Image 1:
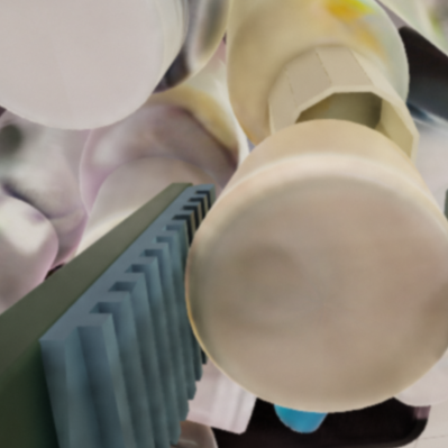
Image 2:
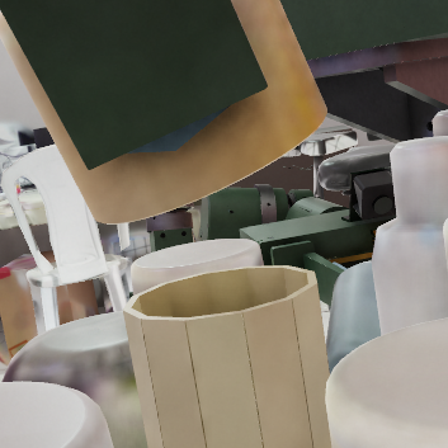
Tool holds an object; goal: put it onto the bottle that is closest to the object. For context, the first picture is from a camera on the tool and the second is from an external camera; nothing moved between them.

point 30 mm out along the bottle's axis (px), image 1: (380, 231)
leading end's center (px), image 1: (327, 221)
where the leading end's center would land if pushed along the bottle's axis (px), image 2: (231, 301)
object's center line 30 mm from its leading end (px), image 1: (329, 295)

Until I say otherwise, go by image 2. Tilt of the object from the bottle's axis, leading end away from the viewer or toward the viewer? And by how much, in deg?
away, 8 degrees

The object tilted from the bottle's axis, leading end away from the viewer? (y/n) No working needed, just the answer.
yes
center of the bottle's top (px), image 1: (348, 156)
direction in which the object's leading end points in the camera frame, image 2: [0.41, 0.86, 0.30]
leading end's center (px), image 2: (209, 163)
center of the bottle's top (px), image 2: (220, 290)

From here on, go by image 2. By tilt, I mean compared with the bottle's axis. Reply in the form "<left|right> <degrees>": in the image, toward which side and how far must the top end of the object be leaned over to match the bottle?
right 16

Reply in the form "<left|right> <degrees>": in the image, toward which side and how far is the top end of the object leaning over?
left 16

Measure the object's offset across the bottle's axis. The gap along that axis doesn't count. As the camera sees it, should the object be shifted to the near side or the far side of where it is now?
the far side

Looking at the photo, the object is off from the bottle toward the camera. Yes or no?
Yes
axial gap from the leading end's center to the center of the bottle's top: 22.4 mm
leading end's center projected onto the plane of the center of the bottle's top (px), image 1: (311, 166)
